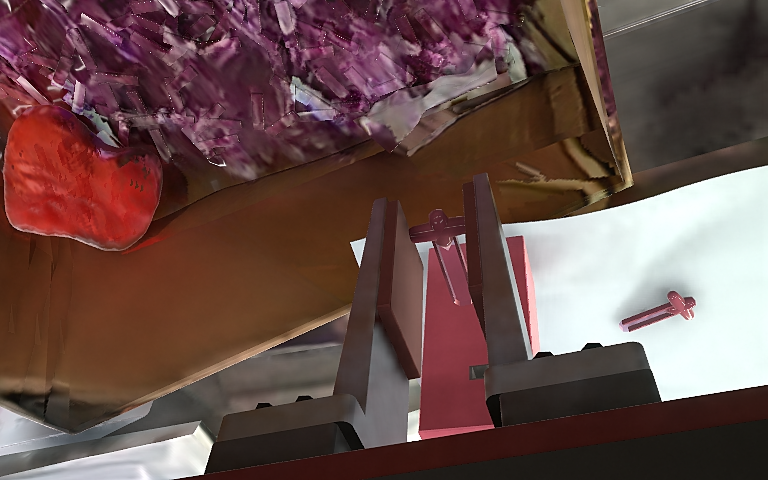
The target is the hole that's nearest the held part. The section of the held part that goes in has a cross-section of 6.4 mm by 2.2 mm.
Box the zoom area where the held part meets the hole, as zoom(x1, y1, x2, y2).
zoom(370, 210, 580, 420)
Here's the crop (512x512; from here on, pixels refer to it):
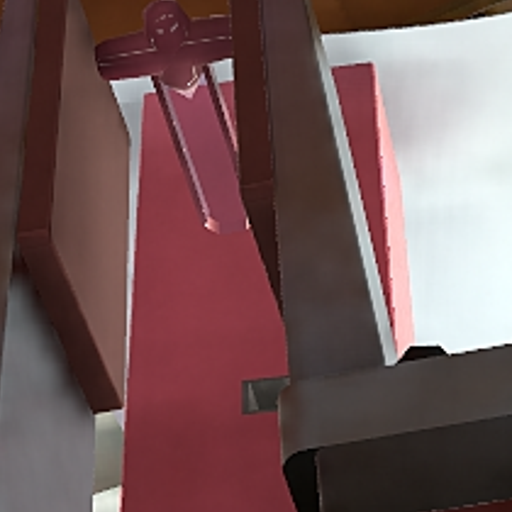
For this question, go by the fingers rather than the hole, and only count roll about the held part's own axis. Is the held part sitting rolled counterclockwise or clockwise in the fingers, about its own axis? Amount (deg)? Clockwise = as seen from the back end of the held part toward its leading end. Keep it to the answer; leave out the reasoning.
2° clockwise
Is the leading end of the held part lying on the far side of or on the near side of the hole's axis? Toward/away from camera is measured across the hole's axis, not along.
near side
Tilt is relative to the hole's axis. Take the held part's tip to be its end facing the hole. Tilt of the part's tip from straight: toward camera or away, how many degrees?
Toward, 9°
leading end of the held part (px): (233,226)
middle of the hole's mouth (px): (282,393)
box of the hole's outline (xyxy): [249, 375, 316, 410]
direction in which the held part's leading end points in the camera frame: [0.31, 0.80, 0.52]
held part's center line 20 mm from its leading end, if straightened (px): (193,105)
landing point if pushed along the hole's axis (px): (291,402)
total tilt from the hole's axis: 9°
